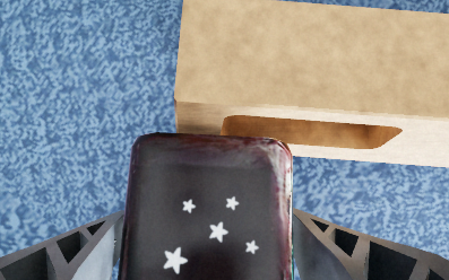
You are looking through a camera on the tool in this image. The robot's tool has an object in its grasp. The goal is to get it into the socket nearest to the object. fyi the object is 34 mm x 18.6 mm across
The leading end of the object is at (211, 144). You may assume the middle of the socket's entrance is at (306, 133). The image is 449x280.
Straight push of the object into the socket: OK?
Not yet. Roll the object 2° clockwise, as seen from its back end. Move the object 20.1 mm right and 7.8 mm toward the camera. Then guide it straight in.

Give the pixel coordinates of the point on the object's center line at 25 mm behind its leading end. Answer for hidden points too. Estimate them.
(206, 264)

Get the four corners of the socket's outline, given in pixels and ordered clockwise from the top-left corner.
(225, 113), (408, 127), (374, 150), (219, 138)

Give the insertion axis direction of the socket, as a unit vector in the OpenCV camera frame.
[0.07, -0.92, 0.39]

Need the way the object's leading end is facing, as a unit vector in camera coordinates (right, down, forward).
[0.05, -0.92, 0.38]

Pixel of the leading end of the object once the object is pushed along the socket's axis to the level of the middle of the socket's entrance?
(212, 138)
